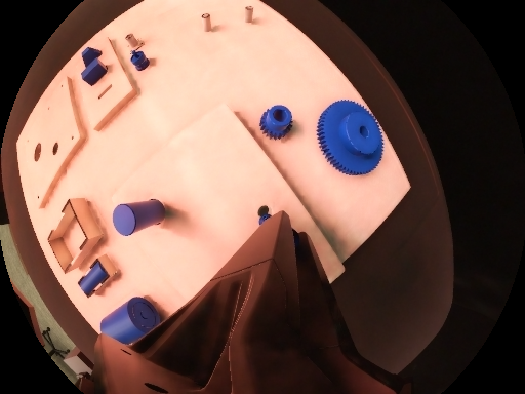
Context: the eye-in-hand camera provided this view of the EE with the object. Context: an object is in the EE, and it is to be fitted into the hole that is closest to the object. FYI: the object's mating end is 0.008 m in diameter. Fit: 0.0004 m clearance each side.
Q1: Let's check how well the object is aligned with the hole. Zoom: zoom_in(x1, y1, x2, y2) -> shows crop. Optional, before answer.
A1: zoom_in(220, 150, 330, 260)
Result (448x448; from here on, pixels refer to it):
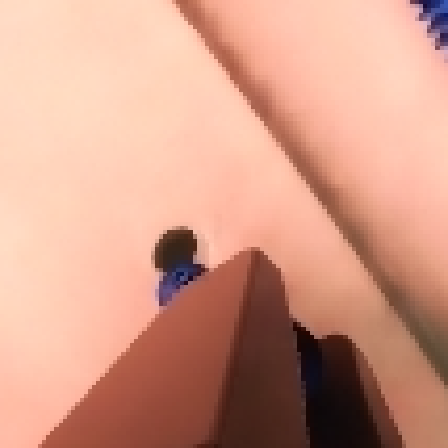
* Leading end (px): [185, 288]
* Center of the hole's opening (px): [182, 256]
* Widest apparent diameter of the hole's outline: 58 px
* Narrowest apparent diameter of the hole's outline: 57 px
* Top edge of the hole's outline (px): [182, 227]
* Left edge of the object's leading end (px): [155, 291]
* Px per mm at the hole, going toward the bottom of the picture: 6.5
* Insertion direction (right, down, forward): [-0.12, -0.04, 0.99]

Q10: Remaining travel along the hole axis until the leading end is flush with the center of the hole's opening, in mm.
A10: Unclear when looking along the axis: about 11 to 23 mm. A look from the side would settle it.
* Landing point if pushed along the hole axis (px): [172, 273]
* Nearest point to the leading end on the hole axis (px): [197, 269]

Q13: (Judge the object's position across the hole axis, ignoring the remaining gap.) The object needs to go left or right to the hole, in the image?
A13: Right

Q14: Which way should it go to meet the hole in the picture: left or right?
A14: Right

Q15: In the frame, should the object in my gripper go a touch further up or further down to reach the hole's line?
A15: up

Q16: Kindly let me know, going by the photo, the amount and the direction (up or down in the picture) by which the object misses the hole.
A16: Down, 2.5 mm
